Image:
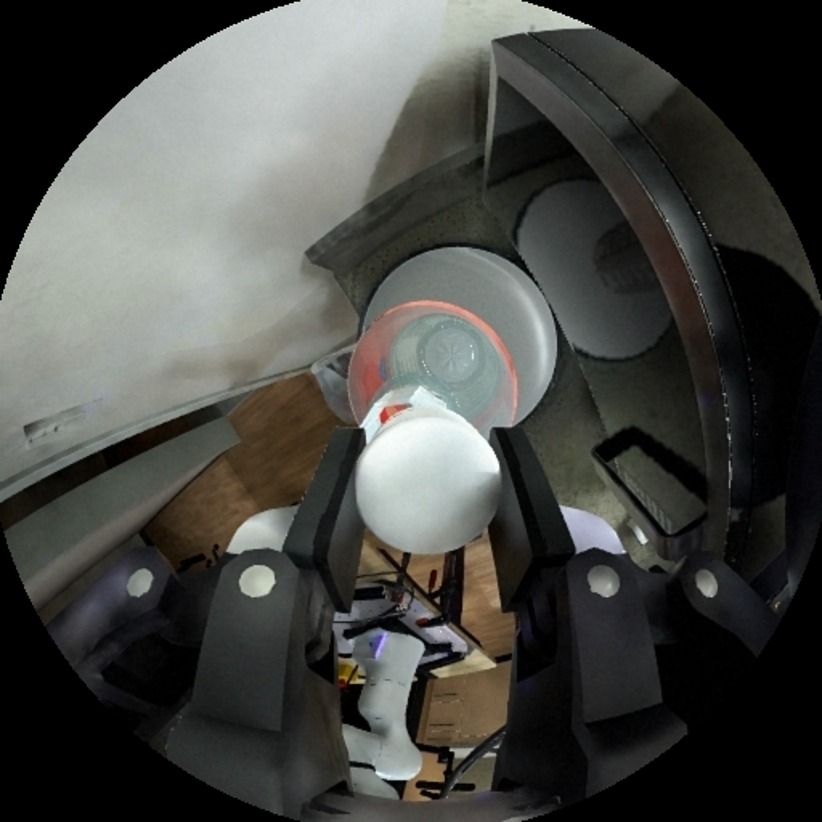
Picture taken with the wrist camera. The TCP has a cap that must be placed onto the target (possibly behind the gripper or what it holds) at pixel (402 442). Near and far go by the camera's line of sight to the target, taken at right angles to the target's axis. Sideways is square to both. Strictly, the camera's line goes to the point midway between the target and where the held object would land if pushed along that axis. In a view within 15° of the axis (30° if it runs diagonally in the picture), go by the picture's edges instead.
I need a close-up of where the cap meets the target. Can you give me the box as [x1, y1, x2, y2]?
[300, 330, 520, 550]
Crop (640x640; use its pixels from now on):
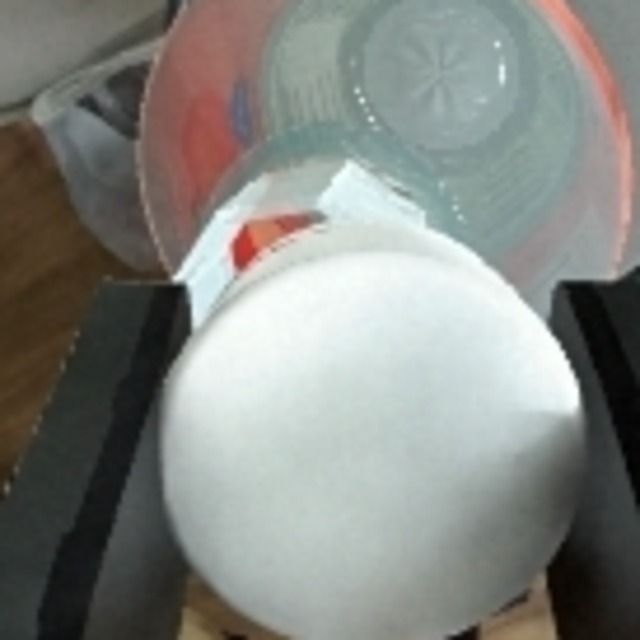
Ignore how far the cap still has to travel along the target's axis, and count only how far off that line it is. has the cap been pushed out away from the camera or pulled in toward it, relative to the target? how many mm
pushed out away from the camera, 1.3 mm
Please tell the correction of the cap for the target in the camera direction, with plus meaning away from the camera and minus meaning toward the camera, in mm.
-1.3 mm
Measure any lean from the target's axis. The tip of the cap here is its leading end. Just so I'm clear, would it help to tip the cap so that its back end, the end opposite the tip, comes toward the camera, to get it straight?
No
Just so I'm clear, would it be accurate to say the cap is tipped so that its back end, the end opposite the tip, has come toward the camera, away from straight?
Yes
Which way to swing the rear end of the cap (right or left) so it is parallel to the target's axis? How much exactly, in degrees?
left, 3°
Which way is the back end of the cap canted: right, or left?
It's canted right.
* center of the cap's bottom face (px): (366, 390)
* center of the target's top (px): (296, 325)
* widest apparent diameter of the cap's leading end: 342 px
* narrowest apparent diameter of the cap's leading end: 326 px
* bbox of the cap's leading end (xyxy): [195, 217, 537, 545]
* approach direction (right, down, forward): [0.17, -0.26, 0.95]
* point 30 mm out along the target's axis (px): (199, 499)
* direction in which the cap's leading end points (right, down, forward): [0.04, -0.09, 0.99]
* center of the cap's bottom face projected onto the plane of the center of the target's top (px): (372, 370)
